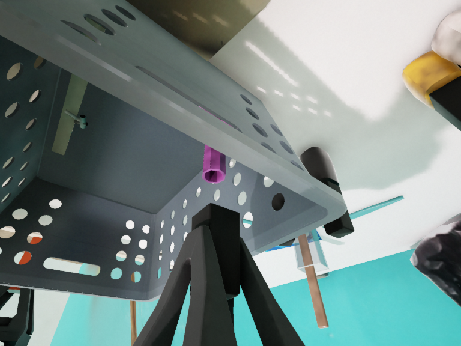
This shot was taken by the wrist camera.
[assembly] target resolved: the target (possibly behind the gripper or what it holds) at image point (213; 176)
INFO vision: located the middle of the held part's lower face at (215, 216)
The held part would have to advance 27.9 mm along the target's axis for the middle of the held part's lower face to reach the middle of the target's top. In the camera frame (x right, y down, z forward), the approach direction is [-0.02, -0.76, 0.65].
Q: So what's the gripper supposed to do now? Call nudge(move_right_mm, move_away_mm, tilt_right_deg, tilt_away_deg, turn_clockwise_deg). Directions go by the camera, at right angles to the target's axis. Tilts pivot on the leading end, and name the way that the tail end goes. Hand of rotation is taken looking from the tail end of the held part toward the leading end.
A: nudge(-1.7, -0.1, -1, 0, 0)
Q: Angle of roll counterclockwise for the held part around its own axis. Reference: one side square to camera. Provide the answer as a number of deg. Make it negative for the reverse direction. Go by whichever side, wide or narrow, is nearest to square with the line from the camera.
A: -34
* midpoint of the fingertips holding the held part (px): (215, 234)
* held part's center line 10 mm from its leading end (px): (215, 233)
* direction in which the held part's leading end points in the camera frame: [-0.04, -0.76, 0.64]
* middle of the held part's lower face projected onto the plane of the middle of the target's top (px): (216, 176)
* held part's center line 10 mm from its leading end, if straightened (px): (215, 233)
